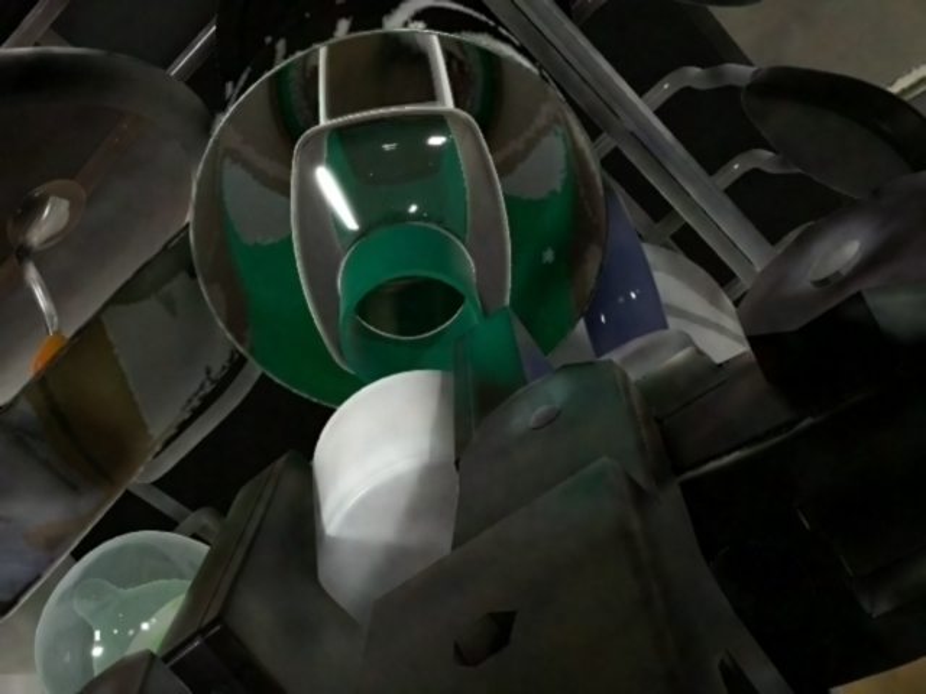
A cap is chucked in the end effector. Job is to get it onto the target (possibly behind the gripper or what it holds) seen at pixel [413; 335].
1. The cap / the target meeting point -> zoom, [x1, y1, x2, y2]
[180, 124, 750, 694]
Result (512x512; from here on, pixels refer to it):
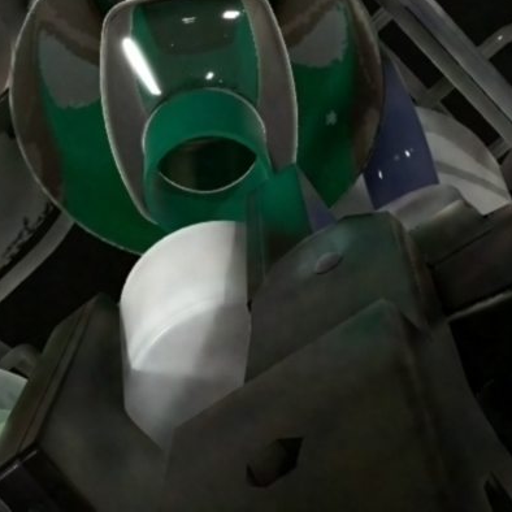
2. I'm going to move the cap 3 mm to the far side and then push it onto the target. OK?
Not yet. Tilt the cap's back end 4 deg left and 6 deg to the far side, pivoting on its leading end. Then make that move, and slide it straight on.
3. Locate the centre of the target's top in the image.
[209, 190]
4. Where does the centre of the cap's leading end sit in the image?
[217, 308]
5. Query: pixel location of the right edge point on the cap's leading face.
[313, 295]
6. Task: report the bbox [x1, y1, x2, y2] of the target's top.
[143, 131, 274, 245]
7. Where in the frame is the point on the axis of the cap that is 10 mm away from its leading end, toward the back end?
[228, 354]
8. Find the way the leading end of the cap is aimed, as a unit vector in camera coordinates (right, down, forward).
[-0.15, -0.40, 0.91]
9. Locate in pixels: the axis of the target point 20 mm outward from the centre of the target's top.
[216, 261]
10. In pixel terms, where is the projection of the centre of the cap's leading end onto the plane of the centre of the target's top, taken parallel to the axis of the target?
[205, 172]
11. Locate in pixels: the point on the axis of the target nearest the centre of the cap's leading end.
[223, 328]
